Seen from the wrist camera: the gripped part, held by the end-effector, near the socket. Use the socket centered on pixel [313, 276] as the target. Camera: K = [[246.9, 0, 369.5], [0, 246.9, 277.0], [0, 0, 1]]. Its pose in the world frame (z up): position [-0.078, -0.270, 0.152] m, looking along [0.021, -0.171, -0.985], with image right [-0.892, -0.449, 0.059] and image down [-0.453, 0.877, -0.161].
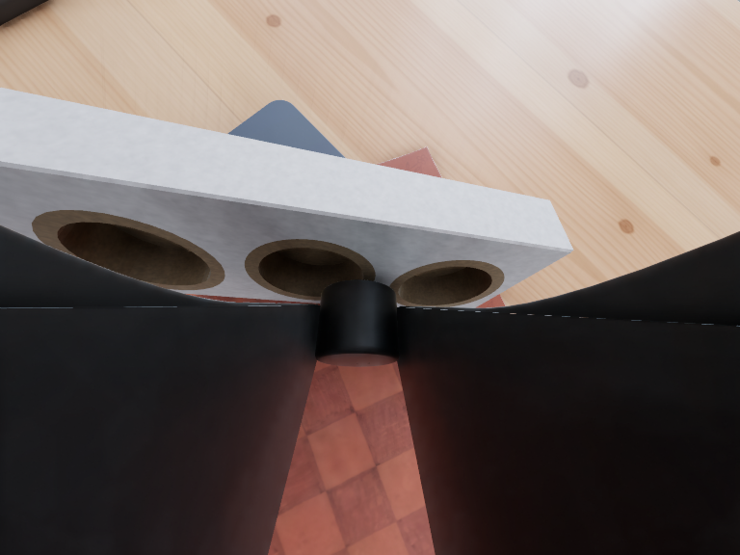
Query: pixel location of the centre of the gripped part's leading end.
[358, 296]
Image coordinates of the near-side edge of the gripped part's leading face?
[363, 279]
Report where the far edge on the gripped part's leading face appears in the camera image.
[355, 309]
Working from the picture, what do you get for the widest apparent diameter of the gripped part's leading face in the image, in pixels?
75 px
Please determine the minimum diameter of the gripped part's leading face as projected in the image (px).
30 px
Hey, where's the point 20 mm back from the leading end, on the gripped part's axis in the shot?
[357, 348]
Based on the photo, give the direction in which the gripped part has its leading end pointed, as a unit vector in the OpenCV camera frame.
[0.00, -0.88, 0.47]
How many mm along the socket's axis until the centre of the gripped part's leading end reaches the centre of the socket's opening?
1.8 mm
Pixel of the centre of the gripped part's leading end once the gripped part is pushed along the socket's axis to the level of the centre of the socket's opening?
[358, 292]
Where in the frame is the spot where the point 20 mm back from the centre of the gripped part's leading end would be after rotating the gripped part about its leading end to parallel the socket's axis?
[358, 348]
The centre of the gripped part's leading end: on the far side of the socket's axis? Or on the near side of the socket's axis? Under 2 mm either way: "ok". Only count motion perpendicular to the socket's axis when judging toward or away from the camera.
far side
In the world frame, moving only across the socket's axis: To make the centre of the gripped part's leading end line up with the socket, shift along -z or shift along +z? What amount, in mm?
+z, 12.0 mm
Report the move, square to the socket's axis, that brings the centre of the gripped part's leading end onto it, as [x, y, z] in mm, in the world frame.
[16.0, 3.6, 12.0]
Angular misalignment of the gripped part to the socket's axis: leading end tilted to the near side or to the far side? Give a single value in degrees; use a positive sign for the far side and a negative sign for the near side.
0
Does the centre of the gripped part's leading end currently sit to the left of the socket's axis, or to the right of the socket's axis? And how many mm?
right, 16.8 mm
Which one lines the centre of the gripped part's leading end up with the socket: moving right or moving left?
left
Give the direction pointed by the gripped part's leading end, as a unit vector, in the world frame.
[0.41, -0.85, -0.32]
